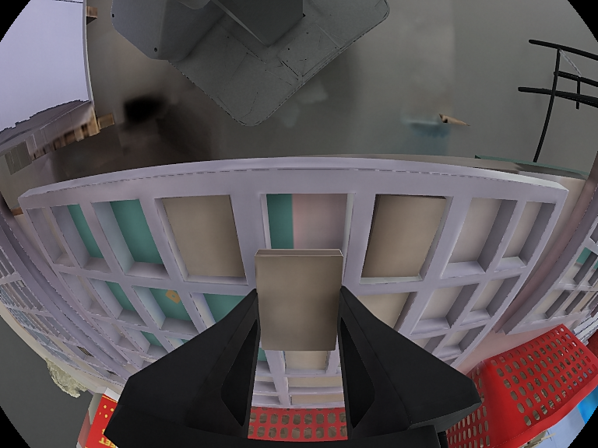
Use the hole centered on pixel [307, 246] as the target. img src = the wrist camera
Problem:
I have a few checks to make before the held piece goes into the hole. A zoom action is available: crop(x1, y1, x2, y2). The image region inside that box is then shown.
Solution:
crop(210, 140, 460, 390)
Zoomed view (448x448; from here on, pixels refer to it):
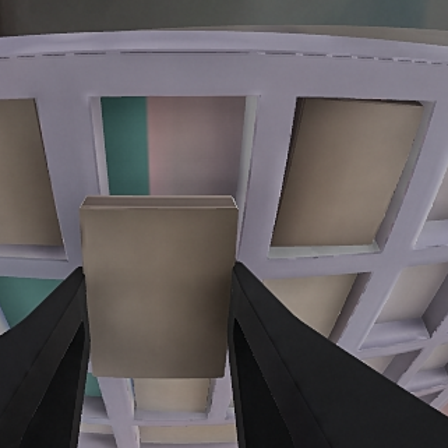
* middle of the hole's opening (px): (173, 191)
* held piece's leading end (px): (158, 285)
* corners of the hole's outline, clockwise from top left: (88, 96), (258, 95), (237, 261), (108, 262)
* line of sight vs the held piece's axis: 30°

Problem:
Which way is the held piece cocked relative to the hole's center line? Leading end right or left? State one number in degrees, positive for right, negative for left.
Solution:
0
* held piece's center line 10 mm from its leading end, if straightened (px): (158, 314)
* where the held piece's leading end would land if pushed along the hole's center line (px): (159, 246)
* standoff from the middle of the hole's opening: 15.1 mm

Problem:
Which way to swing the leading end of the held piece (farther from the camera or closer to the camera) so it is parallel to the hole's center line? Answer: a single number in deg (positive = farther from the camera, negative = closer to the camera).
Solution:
-20

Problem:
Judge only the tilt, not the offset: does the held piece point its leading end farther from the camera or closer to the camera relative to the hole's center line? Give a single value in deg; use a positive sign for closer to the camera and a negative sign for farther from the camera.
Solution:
-20

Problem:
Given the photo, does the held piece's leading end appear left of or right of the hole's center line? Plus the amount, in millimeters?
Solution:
left, 3.8 mm

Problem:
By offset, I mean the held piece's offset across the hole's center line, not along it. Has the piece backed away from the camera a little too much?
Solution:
Yes

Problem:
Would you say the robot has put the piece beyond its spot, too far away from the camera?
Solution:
Yes
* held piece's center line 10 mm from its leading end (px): (158, 304)

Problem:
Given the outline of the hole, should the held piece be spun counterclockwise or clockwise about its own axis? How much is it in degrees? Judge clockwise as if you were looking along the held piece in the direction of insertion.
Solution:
counterclockwise, 1°

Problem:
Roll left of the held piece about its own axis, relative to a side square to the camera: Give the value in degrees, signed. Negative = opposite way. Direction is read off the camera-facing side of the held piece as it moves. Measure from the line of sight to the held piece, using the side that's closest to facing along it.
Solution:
1
